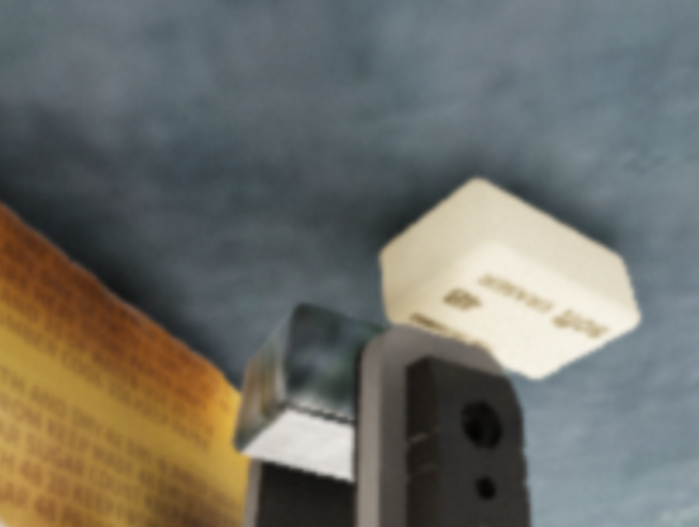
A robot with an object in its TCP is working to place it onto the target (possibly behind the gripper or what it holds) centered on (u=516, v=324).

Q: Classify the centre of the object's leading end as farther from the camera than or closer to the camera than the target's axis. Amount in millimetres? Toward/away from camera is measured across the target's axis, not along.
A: 8.1 mm closer
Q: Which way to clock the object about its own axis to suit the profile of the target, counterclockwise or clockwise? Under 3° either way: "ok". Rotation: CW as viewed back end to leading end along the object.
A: clockwise
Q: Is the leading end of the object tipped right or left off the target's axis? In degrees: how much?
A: 10° right
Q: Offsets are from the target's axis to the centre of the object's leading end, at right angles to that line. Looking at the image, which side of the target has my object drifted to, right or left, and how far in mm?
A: Left, 24.7 mm
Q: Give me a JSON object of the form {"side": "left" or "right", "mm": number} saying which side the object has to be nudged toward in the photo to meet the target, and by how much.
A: {"side": "right", "mm": 24.7}
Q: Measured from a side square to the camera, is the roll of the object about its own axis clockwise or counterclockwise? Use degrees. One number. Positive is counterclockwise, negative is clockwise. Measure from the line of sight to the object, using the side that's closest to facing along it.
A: -22
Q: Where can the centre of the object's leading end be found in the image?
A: [372, 359]
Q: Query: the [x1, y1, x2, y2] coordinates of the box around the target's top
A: [382, 247, 645, 383]
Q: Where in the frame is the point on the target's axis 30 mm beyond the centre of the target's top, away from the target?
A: [548, 491]
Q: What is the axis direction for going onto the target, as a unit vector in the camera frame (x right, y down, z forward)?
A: [-0.05, -0.79, 0.61]
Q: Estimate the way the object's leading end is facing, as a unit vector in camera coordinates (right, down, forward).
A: [0.11, -0.83, 0.55]
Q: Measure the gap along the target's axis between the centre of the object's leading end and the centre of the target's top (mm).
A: 8.3
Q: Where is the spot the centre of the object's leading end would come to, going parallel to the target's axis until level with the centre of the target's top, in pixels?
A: [369, 316]
